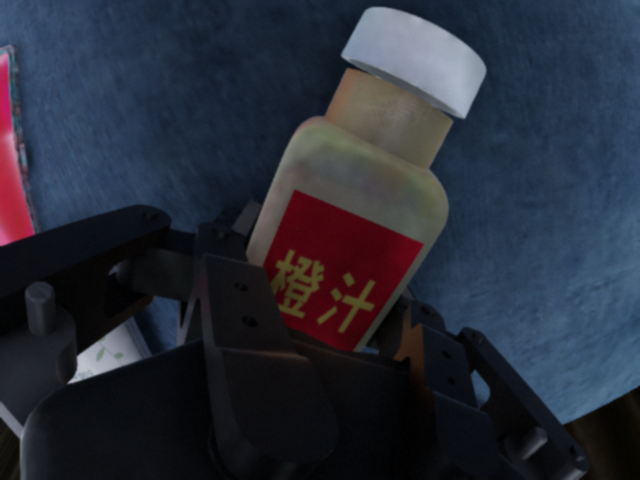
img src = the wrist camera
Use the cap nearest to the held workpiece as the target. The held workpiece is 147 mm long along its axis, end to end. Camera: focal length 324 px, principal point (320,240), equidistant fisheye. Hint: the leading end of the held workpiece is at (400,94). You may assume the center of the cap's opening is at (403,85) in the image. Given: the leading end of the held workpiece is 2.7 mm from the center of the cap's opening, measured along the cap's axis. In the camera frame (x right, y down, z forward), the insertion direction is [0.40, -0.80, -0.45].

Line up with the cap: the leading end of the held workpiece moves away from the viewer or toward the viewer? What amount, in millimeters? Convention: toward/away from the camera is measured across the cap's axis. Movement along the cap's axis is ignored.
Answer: Can't tell exactly from this view: somewhere between 7.0 mm toward and 10.0 mm away. A closer look or another angle would help.

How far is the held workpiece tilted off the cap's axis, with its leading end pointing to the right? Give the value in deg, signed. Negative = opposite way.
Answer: -1

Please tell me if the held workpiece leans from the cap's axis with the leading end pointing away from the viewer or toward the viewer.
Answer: away

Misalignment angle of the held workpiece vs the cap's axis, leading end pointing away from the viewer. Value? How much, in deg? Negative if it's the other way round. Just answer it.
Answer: 3
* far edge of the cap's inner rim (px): (401,89)
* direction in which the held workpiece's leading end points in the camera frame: [0.40, -0.82, -0.41]
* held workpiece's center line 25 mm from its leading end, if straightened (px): (363,166)
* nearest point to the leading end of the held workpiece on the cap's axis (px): (399,93)
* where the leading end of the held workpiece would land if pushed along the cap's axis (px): (404,86)
